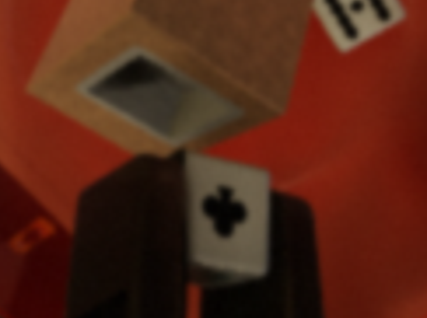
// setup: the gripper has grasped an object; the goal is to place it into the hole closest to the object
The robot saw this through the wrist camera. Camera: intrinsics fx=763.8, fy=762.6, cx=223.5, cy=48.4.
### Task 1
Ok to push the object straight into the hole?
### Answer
Not yet. Swing the object's back end 12° left and 8° towards the camera, pivoting on its leading end. Roll it 6° clockwise, as seen from its back end. Shift the object 10 mm left and 2 mm towards the camera. Then push it straight in.

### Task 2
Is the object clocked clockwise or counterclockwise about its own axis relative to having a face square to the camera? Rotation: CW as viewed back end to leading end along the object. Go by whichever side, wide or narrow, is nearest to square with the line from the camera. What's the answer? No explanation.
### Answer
clockwise

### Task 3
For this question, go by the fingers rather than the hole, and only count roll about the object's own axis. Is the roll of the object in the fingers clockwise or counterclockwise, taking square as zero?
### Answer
counterclockwise

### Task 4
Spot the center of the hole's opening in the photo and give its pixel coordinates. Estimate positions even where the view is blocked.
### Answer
[157, 100]

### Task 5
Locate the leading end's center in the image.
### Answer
[201, 169]

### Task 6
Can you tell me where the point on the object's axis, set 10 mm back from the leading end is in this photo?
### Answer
[195, 234]

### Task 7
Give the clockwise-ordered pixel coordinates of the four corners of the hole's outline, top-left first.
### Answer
[85, 90], [142, 52], [232, 111], [169, 141]

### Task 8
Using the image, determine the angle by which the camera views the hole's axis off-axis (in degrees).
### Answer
60

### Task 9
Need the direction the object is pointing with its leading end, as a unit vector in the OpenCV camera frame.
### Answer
[0.07, -0.89, 0.45]

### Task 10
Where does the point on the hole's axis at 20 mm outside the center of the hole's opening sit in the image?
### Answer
[114, 214]

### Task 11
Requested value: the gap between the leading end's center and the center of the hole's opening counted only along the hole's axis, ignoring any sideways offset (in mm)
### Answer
8

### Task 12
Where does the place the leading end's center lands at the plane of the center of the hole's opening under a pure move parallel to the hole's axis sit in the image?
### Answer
[214, 127]

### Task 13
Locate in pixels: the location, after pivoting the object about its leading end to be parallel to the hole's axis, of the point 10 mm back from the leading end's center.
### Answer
[182, 228]
